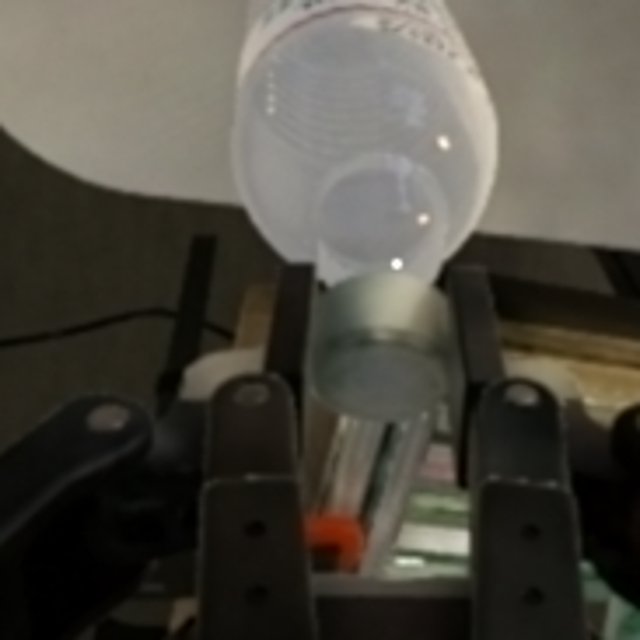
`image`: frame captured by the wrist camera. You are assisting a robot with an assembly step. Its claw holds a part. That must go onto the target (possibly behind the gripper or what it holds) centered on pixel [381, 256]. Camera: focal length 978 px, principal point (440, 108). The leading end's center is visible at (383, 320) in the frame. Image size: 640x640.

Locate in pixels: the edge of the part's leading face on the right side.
(454, 317)
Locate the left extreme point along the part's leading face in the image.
(311, 324)
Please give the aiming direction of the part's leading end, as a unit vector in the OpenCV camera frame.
[-0.02, -0.62, 0.79]
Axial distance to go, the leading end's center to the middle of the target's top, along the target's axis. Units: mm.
6.8 mm
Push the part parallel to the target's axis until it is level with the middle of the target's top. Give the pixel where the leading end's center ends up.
(380, 300)
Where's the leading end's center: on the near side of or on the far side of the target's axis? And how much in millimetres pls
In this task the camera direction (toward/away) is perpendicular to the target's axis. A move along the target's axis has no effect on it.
Far side, 9.9 mm
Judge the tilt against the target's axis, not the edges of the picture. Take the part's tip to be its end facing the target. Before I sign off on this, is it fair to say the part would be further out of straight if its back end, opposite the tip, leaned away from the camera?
Yes
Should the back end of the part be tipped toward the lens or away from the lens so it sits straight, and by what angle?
Toward the lens, 14°
